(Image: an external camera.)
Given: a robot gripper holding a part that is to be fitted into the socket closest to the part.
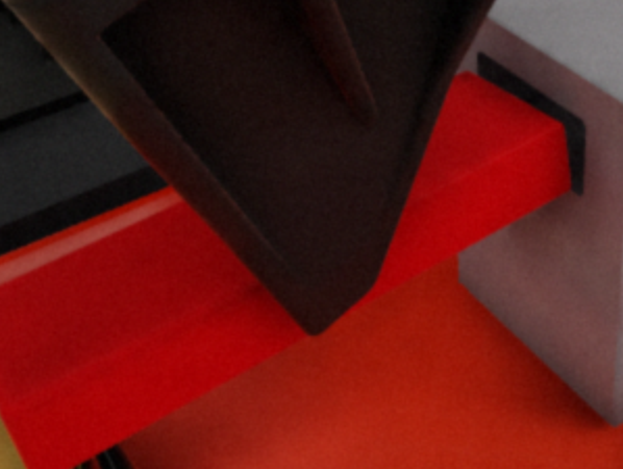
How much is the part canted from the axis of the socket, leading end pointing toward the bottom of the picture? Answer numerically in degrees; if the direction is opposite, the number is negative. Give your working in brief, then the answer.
Leading end at [519, 126]
50 mm back along its center line: [260, 257]
If it were straight, that would be at [256, 239]
The difference has a component of 17.9 px toward the bottom of the picture
At about 6.6 px/mm, that's 17.9 / 6.6 = 2.7 mm
Its rear end leans asin(2.7 / 50) = 3° that way, so its leading end points toward the top of the picture
Answer: -3
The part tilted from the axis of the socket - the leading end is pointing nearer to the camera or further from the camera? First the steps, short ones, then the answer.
If it were straight, the part would be seen about 60° from end-on
It's seen about 62° from end-on
Its rear end leans 62 - 60 = 2° further from the camera, so its leading end points nearer to the camera
Answer: Nearer
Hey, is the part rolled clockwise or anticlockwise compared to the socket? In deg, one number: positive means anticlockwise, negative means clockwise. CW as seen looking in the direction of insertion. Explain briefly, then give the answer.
Across its leading end, its midline runs from [514, 92] to [524, 159]
Matched to the socket, that would run from [517, 94] to [521, 157]
So it's rolled about 6° anticlockwise
Answer: 6
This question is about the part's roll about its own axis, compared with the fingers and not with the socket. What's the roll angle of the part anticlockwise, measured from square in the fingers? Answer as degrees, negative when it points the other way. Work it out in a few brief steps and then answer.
Across its leading end, its midline runs from [514, 92] to [524, 159]
Square in the fingers, that would run from [517, 94] to [521, 157]
So it's rolled about 7° anticlockwise
Answer: 7
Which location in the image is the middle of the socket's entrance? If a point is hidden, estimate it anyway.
[528, 121]
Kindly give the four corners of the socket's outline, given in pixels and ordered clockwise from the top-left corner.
[477, 48], [586, 122], [583, 199], [478, 120]
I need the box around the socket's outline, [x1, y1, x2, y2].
[477, 48, 586, 199]
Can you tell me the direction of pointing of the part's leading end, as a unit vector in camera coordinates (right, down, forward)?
[0.79, -0.38, 0.48]
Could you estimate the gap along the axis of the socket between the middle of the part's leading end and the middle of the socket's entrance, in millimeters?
1.6 mm
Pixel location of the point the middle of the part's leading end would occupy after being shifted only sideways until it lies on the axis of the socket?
[521, 124]
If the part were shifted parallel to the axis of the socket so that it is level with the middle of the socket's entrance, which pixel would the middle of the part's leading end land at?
[526, 123]
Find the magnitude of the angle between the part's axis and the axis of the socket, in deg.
4 degrees
